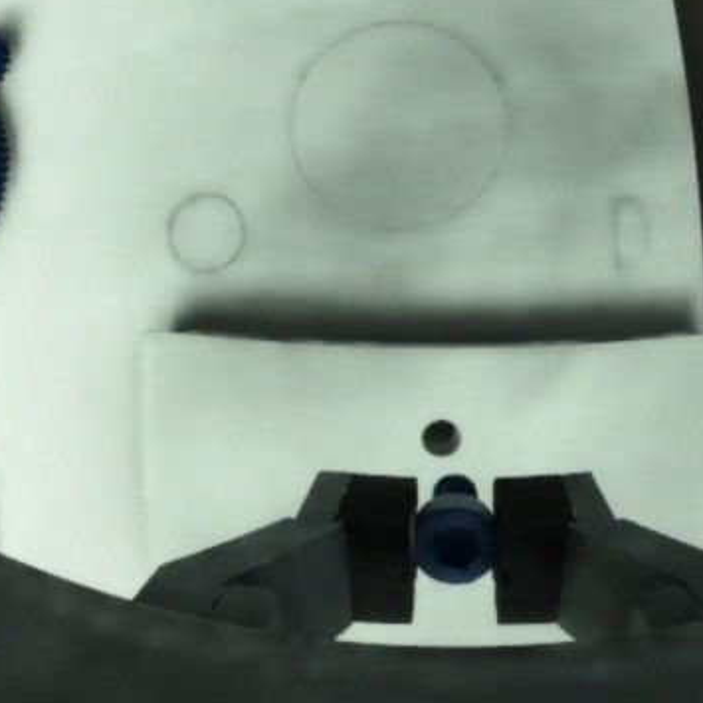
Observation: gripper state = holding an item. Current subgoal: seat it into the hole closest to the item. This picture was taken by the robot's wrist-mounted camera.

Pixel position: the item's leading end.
(454,493)

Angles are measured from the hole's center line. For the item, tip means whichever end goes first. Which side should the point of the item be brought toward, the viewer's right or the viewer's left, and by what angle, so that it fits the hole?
The viewer's left, 6°

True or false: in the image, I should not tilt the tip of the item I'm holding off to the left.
False

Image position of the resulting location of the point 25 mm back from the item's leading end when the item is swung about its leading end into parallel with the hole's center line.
(472,541)

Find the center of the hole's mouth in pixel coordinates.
(441,438)

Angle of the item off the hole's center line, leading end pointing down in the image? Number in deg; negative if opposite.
1

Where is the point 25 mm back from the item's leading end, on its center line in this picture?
(453,539)

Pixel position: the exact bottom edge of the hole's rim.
(441,456)

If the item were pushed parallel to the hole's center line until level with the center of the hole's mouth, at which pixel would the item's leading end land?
(441,454)

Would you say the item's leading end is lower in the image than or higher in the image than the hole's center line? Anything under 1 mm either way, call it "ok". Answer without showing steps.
lower
